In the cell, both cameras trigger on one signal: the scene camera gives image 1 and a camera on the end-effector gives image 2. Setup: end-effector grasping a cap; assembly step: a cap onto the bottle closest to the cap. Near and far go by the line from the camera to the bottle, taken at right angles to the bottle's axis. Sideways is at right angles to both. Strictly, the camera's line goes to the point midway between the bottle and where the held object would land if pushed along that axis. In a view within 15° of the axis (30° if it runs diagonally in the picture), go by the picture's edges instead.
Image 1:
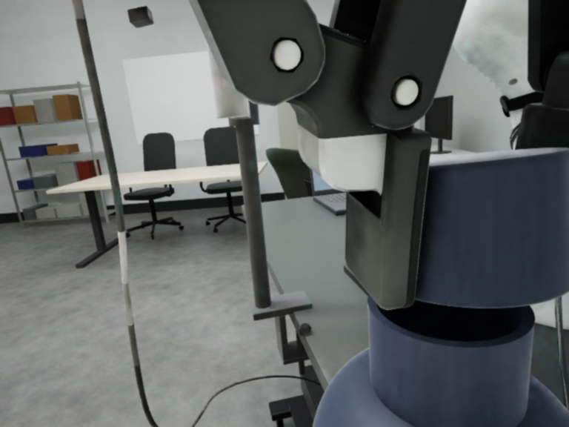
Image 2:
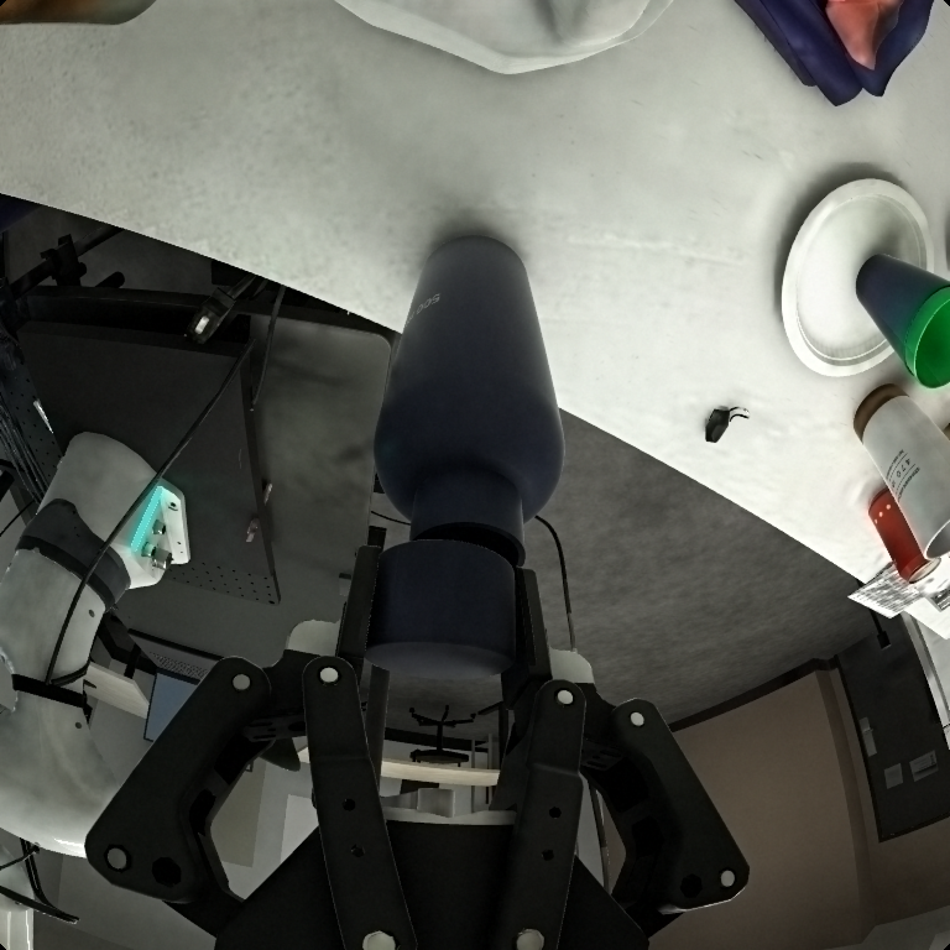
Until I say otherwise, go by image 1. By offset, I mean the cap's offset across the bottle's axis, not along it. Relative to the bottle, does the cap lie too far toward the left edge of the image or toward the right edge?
It lies too far toward the right edge.
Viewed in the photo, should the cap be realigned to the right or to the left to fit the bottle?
Left
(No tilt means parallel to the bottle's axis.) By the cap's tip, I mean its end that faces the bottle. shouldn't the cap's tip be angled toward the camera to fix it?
no
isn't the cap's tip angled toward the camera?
yes
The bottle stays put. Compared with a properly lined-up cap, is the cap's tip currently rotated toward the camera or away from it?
The tip is rotated 4.5° toward the camera.
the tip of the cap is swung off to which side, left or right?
right
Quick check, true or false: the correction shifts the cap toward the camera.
True
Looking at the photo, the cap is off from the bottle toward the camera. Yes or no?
No
